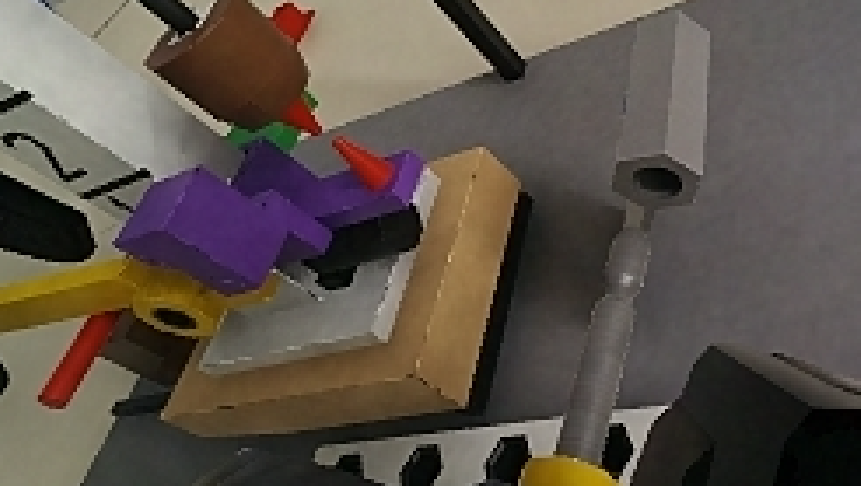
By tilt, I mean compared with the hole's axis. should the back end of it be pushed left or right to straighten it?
right

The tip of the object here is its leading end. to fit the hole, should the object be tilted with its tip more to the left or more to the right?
left

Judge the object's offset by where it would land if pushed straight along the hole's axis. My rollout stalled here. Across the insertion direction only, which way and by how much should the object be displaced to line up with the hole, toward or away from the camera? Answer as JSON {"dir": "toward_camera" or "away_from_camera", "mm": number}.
{"dir": "toward_camera", "mm": 3}

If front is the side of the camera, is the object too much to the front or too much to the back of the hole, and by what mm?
Too much to the back, 3 mm.

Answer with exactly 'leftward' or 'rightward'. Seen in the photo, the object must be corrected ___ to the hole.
rightward

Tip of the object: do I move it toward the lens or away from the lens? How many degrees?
Toward the lens, 4°
